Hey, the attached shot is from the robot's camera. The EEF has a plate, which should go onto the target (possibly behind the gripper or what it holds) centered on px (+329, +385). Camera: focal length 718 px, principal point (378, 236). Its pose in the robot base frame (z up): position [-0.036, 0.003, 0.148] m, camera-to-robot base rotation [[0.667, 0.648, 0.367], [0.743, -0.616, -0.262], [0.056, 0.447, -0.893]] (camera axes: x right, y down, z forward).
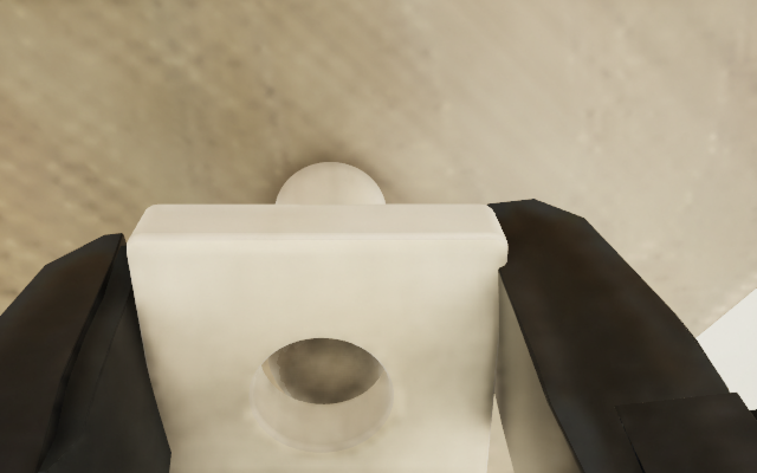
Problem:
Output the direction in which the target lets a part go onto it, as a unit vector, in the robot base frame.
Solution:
[0.00, 0.00, -1.00]
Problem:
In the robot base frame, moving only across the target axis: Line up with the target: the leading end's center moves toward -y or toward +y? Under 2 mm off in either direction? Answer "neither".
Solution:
-y
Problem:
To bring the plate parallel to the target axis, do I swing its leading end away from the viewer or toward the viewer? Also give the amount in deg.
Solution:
0°
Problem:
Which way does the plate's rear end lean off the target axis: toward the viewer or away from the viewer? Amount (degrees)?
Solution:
0°
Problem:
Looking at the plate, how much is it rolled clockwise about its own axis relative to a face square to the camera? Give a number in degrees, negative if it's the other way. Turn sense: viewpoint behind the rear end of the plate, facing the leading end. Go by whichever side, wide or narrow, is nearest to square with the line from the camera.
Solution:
-3
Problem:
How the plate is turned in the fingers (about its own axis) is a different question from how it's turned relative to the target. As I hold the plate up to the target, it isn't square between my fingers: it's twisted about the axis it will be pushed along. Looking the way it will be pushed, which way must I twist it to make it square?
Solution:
Counterclockwise
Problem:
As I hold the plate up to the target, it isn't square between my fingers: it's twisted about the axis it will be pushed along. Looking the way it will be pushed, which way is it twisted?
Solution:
Clockwise
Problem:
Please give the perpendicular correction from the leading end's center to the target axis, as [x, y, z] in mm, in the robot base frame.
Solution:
[7.0, -6.1, 0.0]
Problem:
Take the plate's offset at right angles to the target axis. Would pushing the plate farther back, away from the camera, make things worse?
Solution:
No
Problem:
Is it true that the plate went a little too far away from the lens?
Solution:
No
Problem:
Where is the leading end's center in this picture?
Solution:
(326, 351)
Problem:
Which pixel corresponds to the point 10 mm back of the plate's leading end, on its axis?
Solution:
(325, 398)
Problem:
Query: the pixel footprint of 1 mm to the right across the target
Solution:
6.7
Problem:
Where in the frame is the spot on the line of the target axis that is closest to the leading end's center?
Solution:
(329, 404)
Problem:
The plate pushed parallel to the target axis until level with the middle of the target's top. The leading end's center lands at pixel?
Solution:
(326, 334)
